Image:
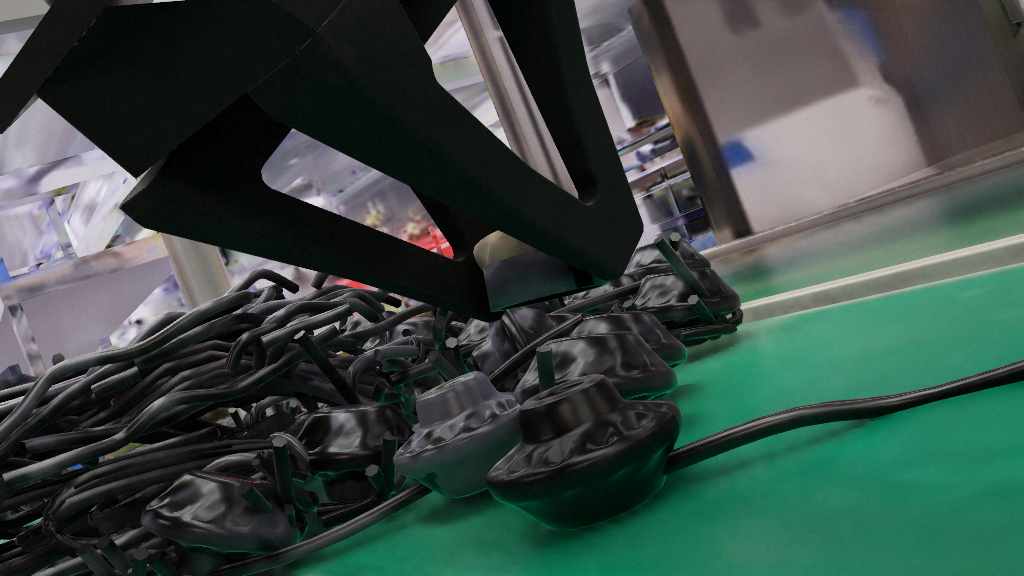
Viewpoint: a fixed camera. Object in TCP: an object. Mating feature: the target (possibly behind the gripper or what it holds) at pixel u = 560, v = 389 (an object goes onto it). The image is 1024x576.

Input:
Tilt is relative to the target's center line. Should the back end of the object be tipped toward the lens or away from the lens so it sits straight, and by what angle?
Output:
Toward the lens, 4.5°

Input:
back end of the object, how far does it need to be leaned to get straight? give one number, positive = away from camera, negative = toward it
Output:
-4.5°

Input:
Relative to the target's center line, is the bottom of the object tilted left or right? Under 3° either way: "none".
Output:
left

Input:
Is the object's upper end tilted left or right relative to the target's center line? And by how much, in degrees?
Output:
right, 8.0°

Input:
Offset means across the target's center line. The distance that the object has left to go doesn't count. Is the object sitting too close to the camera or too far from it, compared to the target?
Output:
Too far
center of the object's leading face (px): (550, 297)
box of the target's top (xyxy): [516, 371, 603, 407]
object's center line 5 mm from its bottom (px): (544, 273)
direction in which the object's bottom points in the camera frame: [0.23, 0.97, -0.06]
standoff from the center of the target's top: 17.3 mm
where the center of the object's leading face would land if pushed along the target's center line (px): (581, 376)
